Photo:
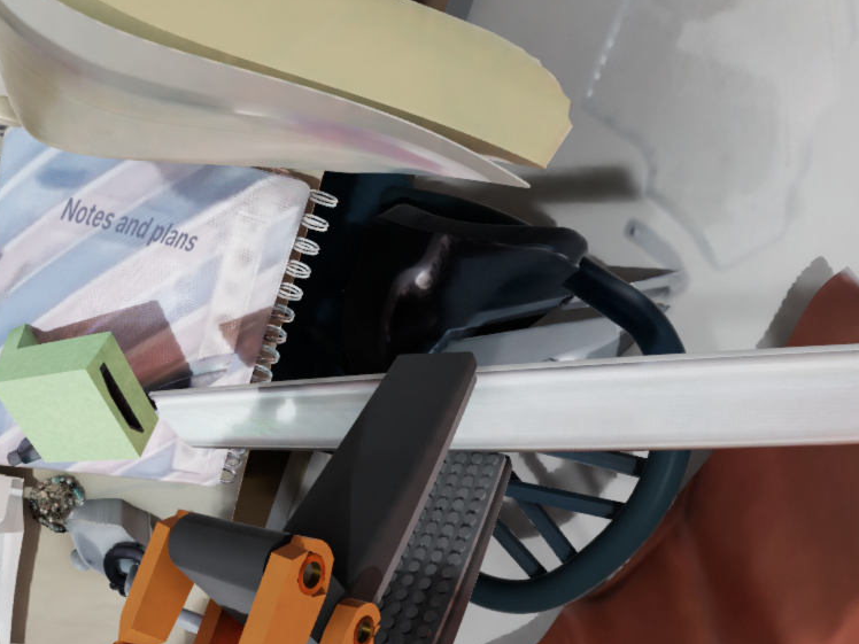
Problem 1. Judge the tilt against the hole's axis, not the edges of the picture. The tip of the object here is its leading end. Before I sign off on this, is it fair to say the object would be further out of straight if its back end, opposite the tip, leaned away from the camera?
No
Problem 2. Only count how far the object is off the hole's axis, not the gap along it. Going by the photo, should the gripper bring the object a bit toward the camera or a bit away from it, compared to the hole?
A bit away from the camera, 7.2 mm.
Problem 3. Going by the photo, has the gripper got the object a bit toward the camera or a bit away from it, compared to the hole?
A bit toward the camera, 7.2 mm.
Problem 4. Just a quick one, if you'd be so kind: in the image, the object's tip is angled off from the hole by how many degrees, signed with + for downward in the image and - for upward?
-2°
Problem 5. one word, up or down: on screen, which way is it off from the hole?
down
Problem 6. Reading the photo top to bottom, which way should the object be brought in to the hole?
Toward the top
